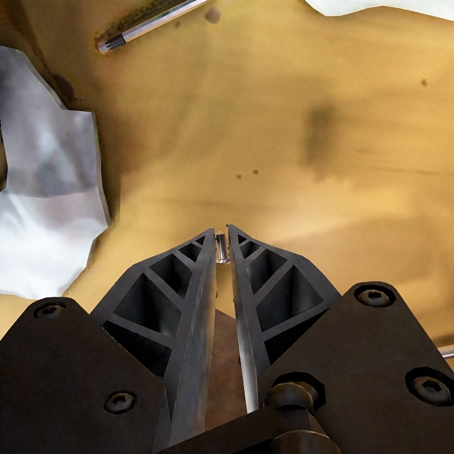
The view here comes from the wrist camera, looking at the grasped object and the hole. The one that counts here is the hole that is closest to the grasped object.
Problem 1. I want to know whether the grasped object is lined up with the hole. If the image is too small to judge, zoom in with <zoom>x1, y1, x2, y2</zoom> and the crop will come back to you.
<zoom>140, 190, 350, 400</zoom>
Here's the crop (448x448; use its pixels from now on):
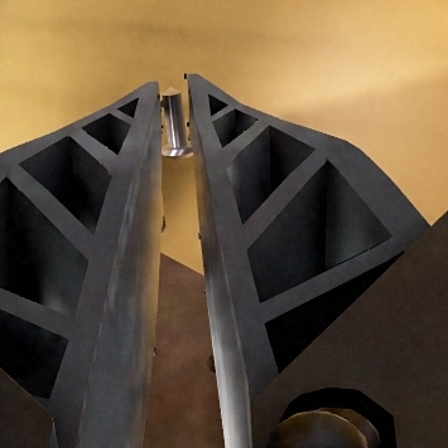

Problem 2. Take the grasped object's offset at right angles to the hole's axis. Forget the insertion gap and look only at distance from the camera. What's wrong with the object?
Too far from the camera.

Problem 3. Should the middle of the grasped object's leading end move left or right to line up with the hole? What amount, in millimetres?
3 mm right

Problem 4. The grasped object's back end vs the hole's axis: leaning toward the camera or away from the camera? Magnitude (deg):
5.9 deg away
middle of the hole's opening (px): (228, 361)
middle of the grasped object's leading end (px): (180, 157)
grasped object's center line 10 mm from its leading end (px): (170, 89)
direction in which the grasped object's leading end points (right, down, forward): [0.14, 0.98, 0.15]
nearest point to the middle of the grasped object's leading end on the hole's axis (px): (203, 179)
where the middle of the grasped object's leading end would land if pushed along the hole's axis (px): (204, 327)
